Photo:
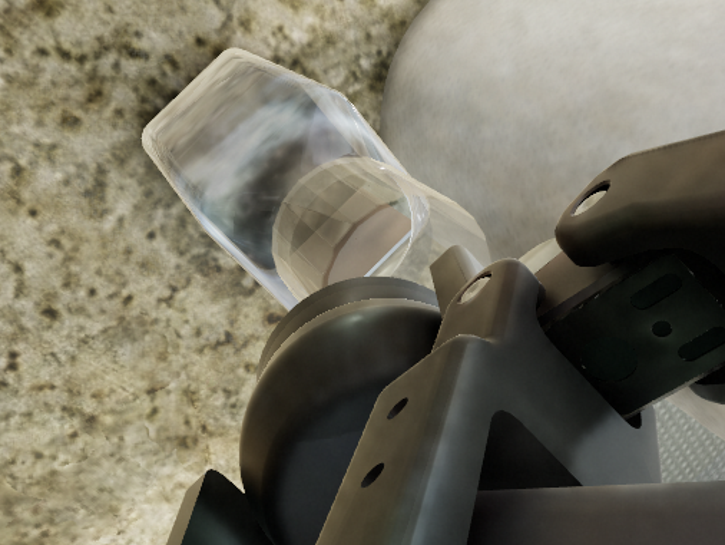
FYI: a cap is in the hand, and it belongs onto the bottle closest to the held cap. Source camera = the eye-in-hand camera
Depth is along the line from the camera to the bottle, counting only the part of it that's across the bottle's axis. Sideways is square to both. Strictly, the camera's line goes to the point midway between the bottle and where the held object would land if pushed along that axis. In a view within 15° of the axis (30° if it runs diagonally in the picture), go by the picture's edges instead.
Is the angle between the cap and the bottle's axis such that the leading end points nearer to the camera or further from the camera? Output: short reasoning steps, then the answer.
Leading end at (371,385)
10 mm back along its center line: (377,406)
If it were straight, that would be at (391,409)
The difference has a component of 10.1 px nearer to the camera
At about 4.03 px/mm, that's 10.1 / 4.03 = 2.5 mm
Its tail end leans asin(2.5 / 10) = 14° that way, so its leading end points further from the camera
So: Further

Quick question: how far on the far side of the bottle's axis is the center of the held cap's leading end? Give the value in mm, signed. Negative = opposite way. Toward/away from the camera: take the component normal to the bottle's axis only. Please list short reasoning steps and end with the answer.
Leading end at (371,385), bottle at (412,288)
Gap along the axis ≈ 22.4 mm
Pushed straight on, it lands at (333,341)
Its miss has a component of 19.2 px nearer to the camera
Scale that way ≈ 3.61 px/mm
Offset = 19.2 / 3.61 = 5.3 mm
So: -5.3

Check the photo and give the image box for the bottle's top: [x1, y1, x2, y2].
[325, 198, 491, 369]

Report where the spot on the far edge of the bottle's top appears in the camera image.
(462,340)

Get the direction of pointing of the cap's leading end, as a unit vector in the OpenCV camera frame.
[-0.11, -0.30, 0.95]

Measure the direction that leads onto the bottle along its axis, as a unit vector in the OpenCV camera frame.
[-0.38, -0.36, 0.85]

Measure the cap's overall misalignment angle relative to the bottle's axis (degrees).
17
